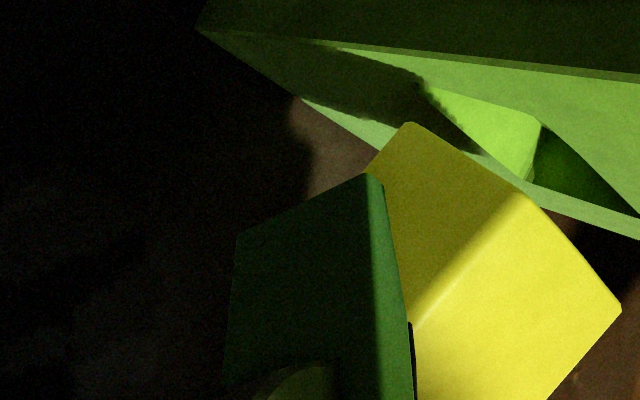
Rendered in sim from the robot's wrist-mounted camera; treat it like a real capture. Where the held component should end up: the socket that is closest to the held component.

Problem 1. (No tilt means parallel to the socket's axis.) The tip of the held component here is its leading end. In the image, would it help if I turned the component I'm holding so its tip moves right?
No

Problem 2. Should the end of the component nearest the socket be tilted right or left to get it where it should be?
left

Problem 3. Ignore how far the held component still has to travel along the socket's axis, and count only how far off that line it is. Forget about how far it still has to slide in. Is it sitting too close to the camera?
Yes

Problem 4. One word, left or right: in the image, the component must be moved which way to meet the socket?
left

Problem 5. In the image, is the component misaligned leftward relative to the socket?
No
